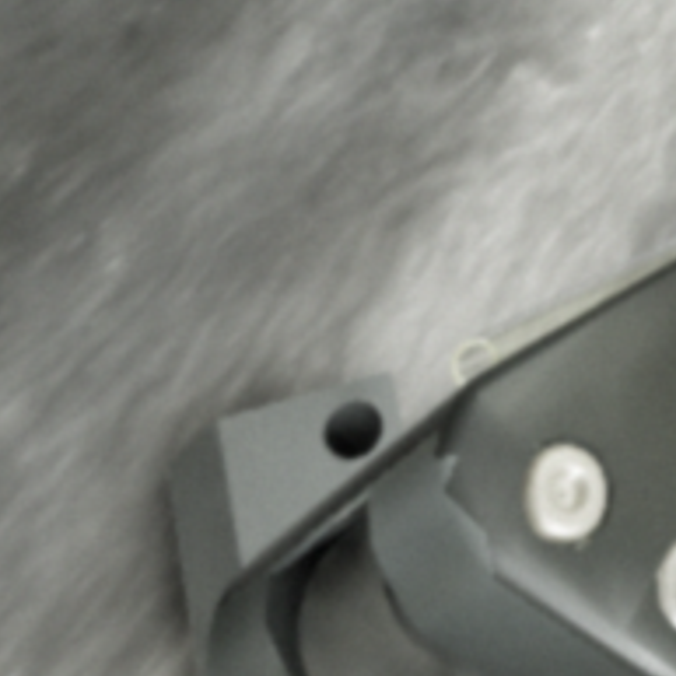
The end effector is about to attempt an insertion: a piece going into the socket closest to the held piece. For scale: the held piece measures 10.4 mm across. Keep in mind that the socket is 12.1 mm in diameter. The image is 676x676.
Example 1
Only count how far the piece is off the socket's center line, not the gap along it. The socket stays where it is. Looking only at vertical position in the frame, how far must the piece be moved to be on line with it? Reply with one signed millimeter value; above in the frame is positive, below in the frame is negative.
-3.9 mm

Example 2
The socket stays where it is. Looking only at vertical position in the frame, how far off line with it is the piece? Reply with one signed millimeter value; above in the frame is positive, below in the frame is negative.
+3.9 mm

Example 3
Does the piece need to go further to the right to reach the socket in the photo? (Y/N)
N

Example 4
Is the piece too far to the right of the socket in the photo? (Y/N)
Y

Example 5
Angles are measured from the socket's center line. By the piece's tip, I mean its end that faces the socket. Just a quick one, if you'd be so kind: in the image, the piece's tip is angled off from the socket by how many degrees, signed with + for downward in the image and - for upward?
-9°

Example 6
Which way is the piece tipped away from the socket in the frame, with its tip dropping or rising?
rising
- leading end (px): (474,364)
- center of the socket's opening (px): (353,429)
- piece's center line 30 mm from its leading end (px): (542,331)
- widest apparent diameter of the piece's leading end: 54 px
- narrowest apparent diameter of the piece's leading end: 47 px
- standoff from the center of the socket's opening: 35.2 mm
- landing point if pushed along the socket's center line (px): (401,426)
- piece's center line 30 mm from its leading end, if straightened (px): (543,304)
